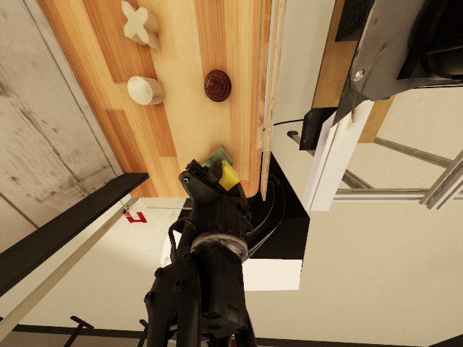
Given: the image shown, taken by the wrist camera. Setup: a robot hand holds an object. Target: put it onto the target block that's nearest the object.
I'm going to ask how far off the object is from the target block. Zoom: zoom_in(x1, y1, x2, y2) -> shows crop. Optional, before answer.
zoom_in(140, 100, 270, 230)
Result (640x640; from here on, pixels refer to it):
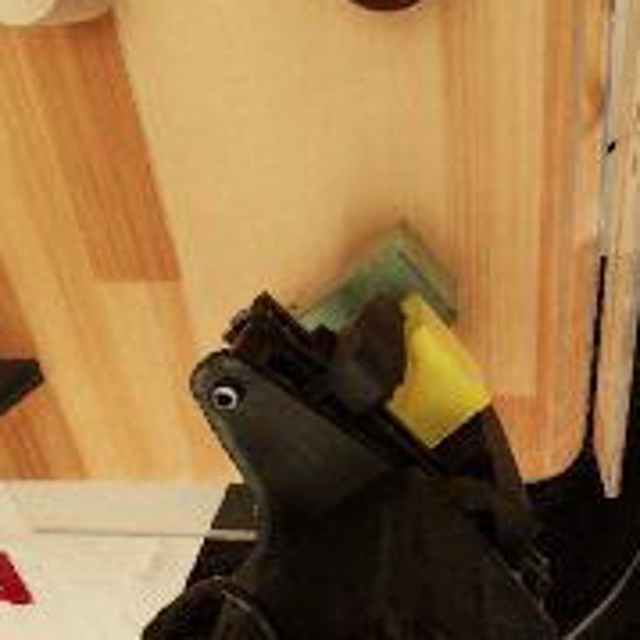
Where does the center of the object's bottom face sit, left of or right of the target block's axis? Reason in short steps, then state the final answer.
Leading end at (408, 355), target block at (349, 340)
Gap along the axis ≈ 3.6 mm
Pushed straight on, it lands at (409, 349)
Its miss has a component of 60.5 px right
Scale that way ≈ 3.32 px/mm
Offset = 60.5 / 3.32 = 18.2 mm
So: Right
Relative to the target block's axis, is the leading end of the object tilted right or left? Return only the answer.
Left
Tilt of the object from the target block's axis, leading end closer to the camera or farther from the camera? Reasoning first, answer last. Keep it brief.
Leading end at (408, 355)
20 mm back along its center line: (415, 383)
If it were straight, that would be at (401, 391)
The difference has a component of 10.3 px closer to the camera
At about 3.09 px/mm, that's 10.3 / 3.09 = 3.3 mm
Its rear end leans asin(3.3 / 20) = 9° that way, so its leading end points farther from the camera
So: Farther
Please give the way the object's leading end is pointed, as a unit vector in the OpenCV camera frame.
[-0.15, -0.39, 0.91]
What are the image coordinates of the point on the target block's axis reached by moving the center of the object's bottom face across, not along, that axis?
(347, 345)
